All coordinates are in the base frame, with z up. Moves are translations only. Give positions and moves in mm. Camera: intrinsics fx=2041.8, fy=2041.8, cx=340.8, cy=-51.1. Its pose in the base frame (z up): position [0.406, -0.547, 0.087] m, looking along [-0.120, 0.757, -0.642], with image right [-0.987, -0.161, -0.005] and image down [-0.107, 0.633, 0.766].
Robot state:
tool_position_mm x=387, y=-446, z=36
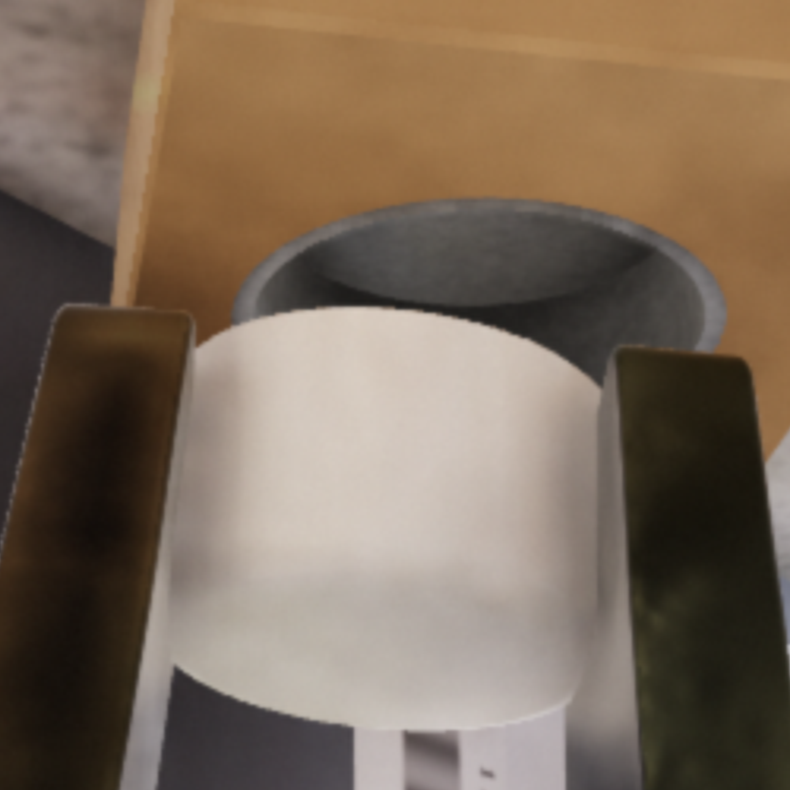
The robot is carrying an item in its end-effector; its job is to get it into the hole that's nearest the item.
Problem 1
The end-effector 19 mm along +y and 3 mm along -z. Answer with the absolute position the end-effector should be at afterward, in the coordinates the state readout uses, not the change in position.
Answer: x=387, y=-427, z=33
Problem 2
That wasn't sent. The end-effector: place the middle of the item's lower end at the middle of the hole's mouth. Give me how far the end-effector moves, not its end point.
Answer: x=-5, y=-2, z=-5
